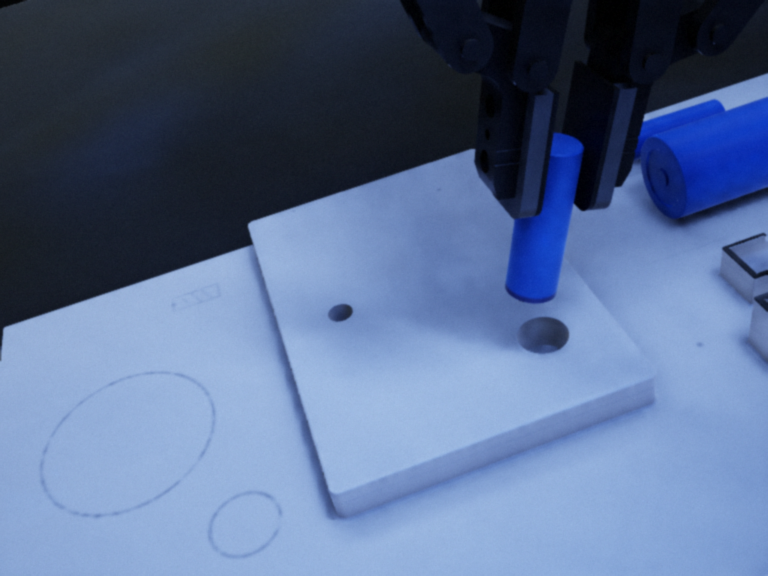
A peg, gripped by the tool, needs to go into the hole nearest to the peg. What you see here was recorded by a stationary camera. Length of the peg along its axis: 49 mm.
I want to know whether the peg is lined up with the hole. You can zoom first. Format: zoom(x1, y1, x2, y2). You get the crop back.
zoom(380, 150, 670, 440)
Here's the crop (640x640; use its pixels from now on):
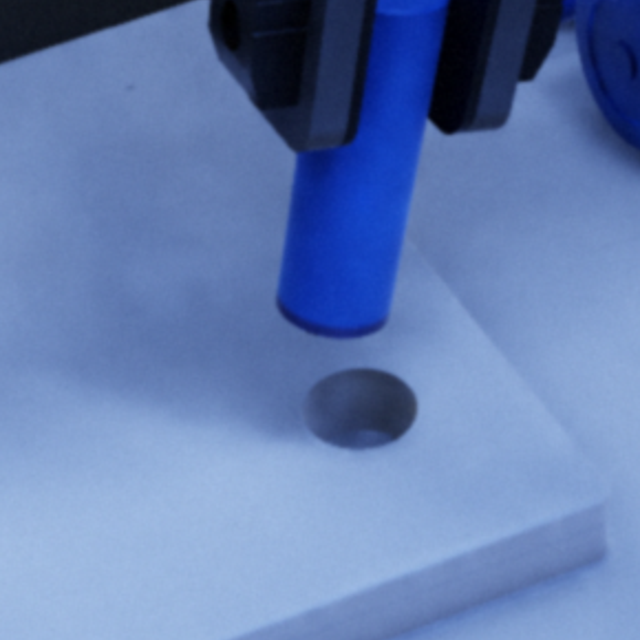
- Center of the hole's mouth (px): (359, 407)
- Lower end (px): (332, 308)
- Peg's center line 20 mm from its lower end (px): (352, 186)
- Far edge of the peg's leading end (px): (328, 277)
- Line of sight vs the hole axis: 45 degrees
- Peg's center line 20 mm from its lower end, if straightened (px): (322, 198)
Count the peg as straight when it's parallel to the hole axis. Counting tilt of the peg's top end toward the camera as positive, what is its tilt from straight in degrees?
-9°
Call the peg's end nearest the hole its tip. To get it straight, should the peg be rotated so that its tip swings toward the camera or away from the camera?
Away from the camera
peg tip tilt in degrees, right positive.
-12
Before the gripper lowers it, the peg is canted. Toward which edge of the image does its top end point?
Right
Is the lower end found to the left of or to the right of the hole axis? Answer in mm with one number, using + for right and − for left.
-2.7
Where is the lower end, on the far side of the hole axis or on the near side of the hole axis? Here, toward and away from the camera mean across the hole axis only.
Near side
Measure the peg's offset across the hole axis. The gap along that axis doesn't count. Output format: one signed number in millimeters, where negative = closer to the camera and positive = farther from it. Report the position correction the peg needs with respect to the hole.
1.2
